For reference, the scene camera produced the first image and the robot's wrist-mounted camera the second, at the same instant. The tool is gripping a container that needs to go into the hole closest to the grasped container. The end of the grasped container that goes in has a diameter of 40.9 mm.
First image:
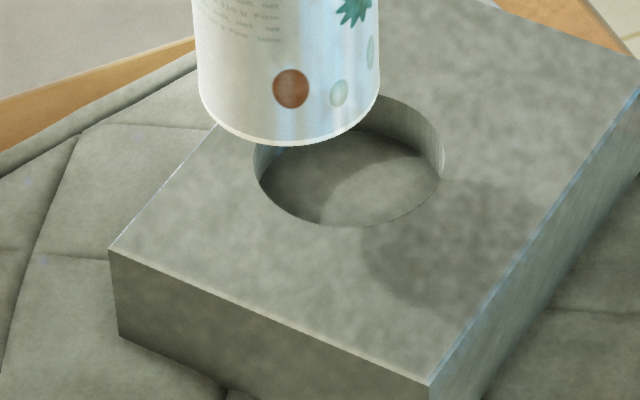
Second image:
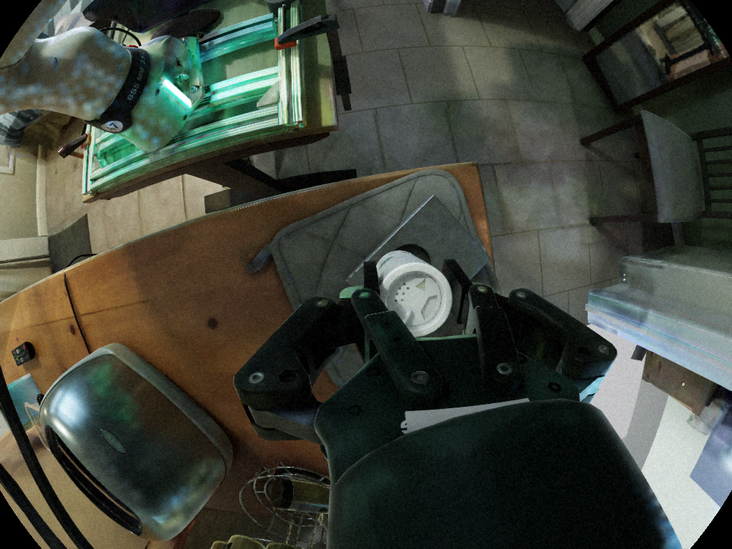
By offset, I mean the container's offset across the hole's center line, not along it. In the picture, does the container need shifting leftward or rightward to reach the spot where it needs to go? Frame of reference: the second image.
It needs shifting rightward.
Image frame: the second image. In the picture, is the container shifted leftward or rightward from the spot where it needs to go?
It's shifted leftward.
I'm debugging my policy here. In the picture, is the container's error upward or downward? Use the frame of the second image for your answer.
Downward
